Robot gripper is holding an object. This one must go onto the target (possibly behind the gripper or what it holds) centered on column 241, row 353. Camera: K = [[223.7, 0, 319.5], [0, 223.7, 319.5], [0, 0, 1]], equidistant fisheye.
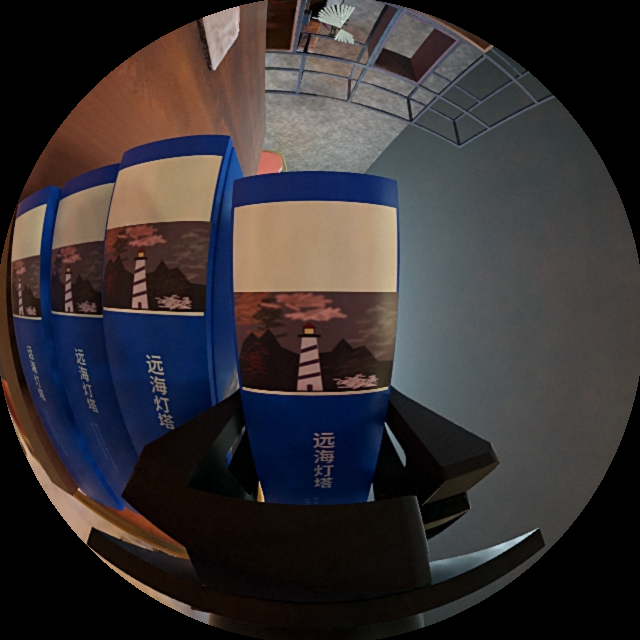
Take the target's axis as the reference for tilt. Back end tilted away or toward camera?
toward
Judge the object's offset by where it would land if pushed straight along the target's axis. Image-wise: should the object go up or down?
Up
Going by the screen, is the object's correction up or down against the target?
The correction is up on the screen.
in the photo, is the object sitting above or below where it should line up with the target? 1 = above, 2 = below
2
